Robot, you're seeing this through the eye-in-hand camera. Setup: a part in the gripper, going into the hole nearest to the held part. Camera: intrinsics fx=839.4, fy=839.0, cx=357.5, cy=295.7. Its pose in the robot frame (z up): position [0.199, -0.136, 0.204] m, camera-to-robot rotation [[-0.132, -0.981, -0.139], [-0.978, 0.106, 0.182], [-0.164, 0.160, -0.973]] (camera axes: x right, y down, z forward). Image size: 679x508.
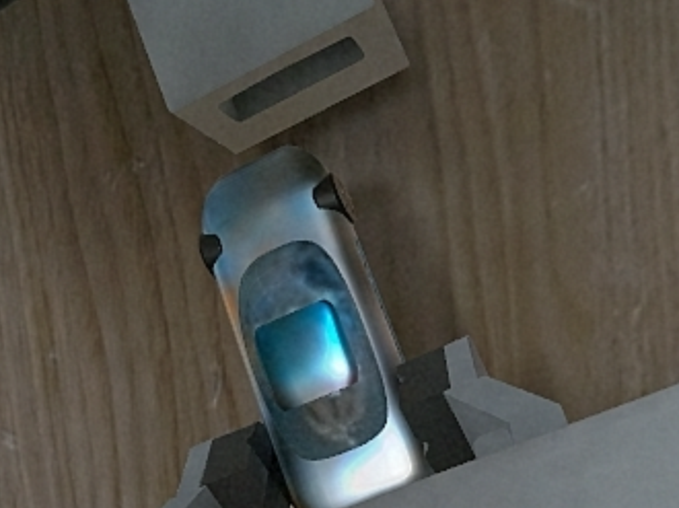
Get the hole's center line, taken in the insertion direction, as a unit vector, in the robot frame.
[0.91, 0.30, -0.28]
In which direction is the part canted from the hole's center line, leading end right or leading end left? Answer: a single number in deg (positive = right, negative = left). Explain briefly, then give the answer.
Leading end at [252, 161]
50 mm back along its center line: [332, 384]
If it were straight, that would be at [338, 382]
The difference has a component of 6.0 px left
At about 5.05 px/mm, that's 6.0 / 5.05 = 1.2 mm
Its back end leans asin(1.2 / 50) = 1° that way, so its leading end points right
Final answer: 1
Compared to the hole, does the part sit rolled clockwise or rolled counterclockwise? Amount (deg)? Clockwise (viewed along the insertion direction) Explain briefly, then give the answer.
Across its leading end, its midline runs from [210, 181] to [295, 140]
Matched to the hole, that would run from [210, 181] to [295, 140]
So it's rolled about 0°
Final answer: 0°
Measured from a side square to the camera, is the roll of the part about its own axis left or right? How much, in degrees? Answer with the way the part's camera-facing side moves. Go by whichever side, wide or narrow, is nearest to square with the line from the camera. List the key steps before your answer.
Across its leading end, its midline runs from [210, 181] to [295, 140]
Square to the camera, that would run from [206, 177] to [298, 145]
So it's rolled about 16° left
Final answer: left, 16°
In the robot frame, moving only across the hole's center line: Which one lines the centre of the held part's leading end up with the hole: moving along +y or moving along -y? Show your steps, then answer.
Move right ≈ 14.1 mm, along [0.24, -0.94, -0.23]
Move farther from the camera ≈ 3.5 mm, along [-0.33, 0.14, -0.93]
y: 14.1 × -0.94 + 3.5 × 0.14 = -12.8 mm
Final answer: -y
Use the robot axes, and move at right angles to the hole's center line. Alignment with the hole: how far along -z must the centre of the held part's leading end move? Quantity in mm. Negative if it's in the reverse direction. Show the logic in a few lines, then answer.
Move right ≈ 14.1 mm, along [0.24, -0.94, -0.23]
Move farther from the camera ≈ 3.5 mm, along [-0.33, 0.14, -0.93]
z: 14.1 × -0.23 + 3.5 × -0.93 = -6.5 mm
Final answer: 6.5
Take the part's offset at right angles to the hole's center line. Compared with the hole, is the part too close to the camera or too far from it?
Too close
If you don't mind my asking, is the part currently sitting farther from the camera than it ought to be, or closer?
closer
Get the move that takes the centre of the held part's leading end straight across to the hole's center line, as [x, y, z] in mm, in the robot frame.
[2.2, -12.8, -6.5]
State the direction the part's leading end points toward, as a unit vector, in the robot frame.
[0.91, 0.28, -0.30]
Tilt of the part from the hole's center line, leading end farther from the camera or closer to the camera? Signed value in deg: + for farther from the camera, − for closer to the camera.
1
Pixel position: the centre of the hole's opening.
[291, 80]
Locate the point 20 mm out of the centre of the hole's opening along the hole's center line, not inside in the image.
[324, 161]
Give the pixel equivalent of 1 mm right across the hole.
4.6
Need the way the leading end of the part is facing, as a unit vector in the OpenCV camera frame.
[-0.34, -0.91, 0.21]
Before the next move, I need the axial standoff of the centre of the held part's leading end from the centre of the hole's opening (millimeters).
15.6 mm
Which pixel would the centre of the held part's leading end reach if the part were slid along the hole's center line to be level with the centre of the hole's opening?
[227, 97]
